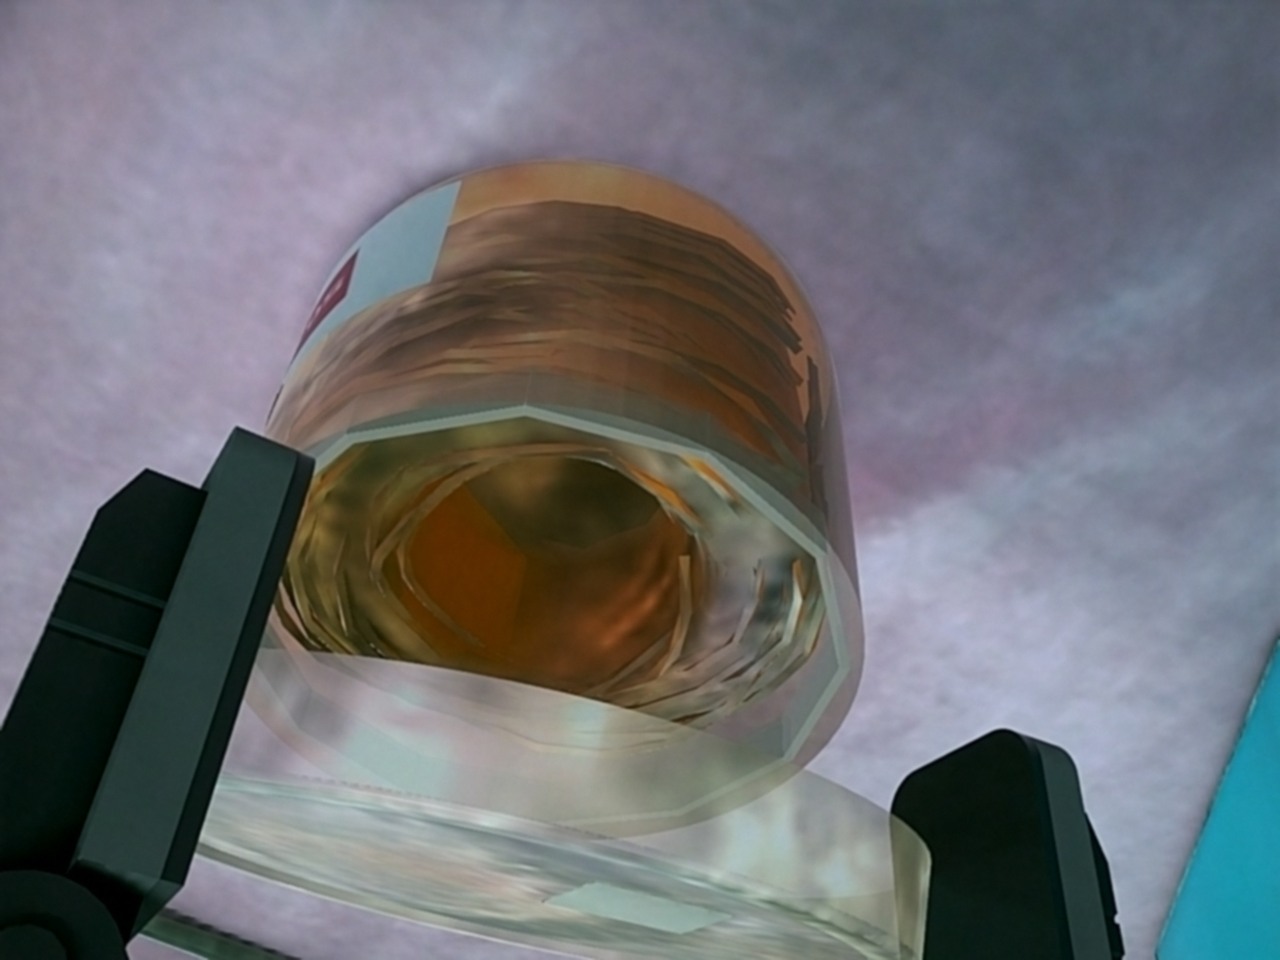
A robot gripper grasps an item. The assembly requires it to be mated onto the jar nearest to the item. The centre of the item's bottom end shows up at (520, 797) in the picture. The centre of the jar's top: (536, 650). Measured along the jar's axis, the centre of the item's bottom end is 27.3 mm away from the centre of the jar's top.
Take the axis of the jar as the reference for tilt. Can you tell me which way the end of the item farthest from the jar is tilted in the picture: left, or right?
Left
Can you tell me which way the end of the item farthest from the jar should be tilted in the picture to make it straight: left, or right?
Right
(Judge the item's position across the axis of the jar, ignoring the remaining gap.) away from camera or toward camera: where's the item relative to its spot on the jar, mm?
toward camera, 7.5 mm
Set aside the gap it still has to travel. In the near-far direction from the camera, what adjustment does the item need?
Move it farther from the camera.
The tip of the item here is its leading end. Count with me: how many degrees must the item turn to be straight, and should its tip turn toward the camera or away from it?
23 degrees, away from the camera.
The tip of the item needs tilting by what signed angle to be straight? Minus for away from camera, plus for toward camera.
-23°
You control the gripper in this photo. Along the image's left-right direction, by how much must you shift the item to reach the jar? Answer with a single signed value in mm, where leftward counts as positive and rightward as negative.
+0.6 mm
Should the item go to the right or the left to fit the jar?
It should go to the left.
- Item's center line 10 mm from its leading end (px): (499, 890)
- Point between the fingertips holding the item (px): (656, 611)
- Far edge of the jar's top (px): (512, 823)
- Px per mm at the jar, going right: 7.7
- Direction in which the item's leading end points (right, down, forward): [0.19, -0.88, 0.44]
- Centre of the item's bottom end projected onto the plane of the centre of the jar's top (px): (546, 613)
